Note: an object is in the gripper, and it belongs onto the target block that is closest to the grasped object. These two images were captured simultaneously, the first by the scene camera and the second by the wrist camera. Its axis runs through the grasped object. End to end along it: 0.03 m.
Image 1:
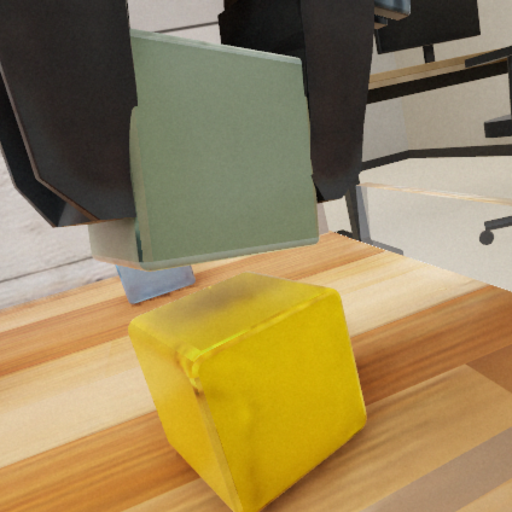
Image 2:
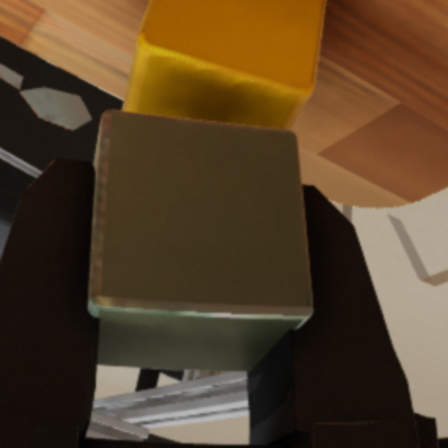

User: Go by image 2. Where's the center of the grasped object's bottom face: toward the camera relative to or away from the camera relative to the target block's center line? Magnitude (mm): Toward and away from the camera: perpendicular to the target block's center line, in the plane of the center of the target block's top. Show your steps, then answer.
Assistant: Image 2: leading end at (184, 165), target block at (205, 120)
Image 1: leading end at (202, 254), target block at (227, 303)
Let g be the gap along the axis, d the offset away from image 2's camera, and s the offset to the right in image 2
s ≈ -1.6 mm
In image 2 it looks 7.9 mm out along the axis: 0.83 g + 0.55 d = 7.9
In image 1 it looks 9.1 mm out along the axis: 0.95 g - 0.28 d + 0.14 s = 9.1
Solving: g = 9.7 mm, d = -0.3 mm
Final answer: 0.3 mm toward
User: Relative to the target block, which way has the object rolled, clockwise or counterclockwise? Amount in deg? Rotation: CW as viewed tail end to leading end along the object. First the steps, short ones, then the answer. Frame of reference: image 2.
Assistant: Across its leading end, its midline runs from (93, 156) to (271, 173)
Matched to the target block, that would run from (93, 156) to (271, 173)
So it's rolled about 0°
Final answer: 0°
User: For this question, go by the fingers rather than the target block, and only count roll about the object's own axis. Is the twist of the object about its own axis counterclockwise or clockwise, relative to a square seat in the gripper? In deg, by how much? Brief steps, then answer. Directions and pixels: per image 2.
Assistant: Across its leading end, its midline runs from (93, 156) to (271, 173)
Square in the fingers, that would run from (93, 157) to (272, 172)
So it's rolled about 1° clockwise
Final answer: 1° clockwise
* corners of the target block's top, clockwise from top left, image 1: (124, 319), (250, 267), (338, 284), (189, 360)
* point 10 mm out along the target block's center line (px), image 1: (211, 250)
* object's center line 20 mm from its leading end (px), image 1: (190, 135)
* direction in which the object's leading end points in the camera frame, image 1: [0.07, 0.99, 0.12]
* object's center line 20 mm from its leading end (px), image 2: (185, 280)
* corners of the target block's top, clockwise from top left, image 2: (136, 45), (311, 96), (261, 182), (116, 140)
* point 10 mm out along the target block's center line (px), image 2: (193, 170)
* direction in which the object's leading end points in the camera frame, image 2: [-0.04, -0.76, 0.65]
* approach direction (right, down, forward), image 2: [0.17, -0.74, 0.65]
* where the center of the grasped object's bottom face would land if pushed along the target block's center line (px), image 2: (196, 117)
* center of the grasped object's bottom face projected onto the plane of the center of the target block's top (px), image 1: (218, 306)
